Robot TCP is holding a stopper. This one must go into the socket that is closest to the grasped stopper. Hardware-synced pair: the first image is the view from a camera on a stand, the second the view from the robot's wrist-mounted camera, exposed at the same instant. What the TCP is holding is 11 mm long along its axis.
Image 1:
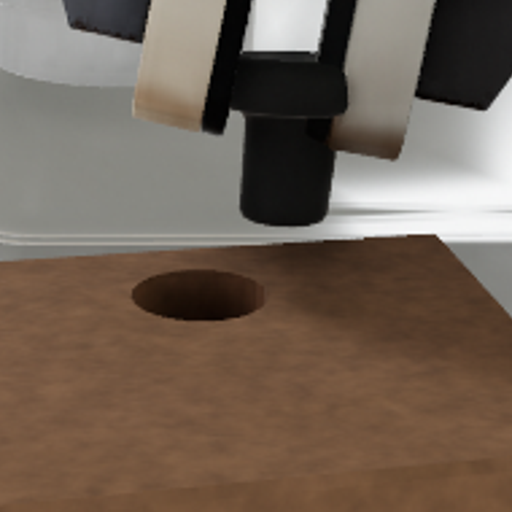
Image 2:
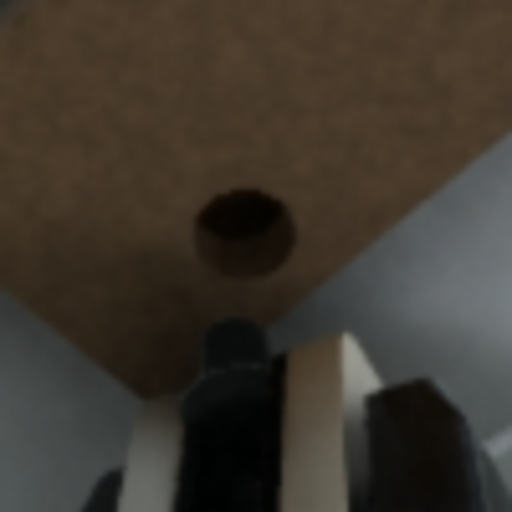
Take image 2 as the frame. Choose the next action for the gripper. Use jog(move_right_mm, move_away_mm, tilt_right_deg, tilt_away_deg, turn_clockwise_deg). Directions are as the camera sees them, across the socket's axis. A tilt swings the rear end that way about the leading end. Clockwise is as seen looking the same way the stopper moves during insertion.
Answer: jog(2.2, -8.3, 1, -9, 0)
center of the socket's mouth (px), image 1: [200, 294]
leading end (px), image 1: [282, 222]
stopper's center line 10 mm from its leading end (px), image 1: [296, 74]
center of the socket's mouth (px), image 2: [243, 236]
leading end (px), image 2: [233, 337]
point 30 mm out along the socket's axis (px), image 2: [290, 506]
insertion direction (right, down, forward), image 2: [-0.03, -0.38, 0.93]
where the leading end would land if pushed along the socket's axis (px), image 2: [231, 319]
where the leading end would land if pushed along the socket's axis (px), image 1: [281, 258]

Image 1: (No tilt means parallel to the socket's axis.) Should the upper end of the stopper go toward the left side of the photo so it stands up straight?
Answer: Yes

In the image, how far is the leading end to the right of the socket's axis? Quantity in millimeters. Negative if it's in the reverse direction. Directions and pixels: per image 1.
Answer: 5
